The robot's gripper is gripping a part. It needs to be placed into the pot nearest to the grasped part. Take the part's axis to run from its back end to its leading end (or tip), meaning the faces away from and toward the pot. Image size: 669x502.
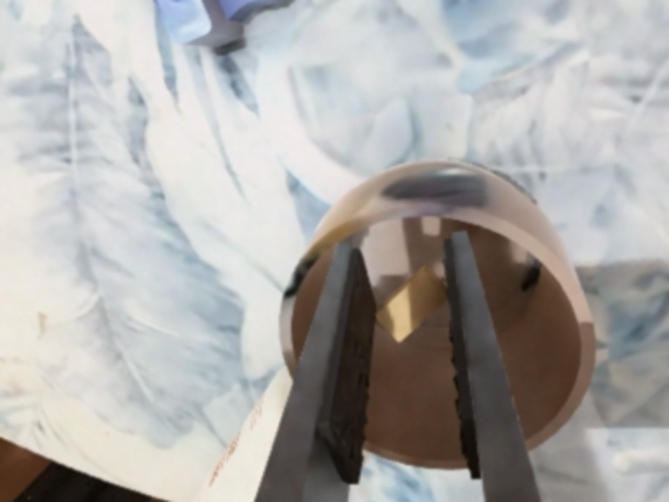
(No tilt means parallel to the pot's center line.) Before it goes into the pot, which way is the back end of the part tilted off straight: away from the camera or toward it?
The back end is tilted 11° toward the camera.
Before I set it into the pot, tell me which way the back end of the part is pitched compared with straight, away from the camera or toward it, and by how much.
Toward the camera by 11°
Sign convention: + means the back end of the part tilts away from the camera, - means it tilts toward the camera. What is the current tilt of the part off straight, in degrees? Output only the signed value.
-11
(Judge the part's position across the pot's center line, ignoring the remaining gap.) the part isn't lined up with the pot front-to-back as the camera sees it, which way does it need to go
back, away from the camera
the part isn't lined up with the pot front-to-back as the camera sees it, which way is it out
forward, toward the camera
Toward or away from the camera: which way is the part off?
Toward the camera
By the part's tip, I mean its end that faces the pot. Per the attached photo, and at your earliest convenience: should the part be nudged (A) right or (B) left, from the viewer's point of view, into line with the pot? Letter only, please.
A
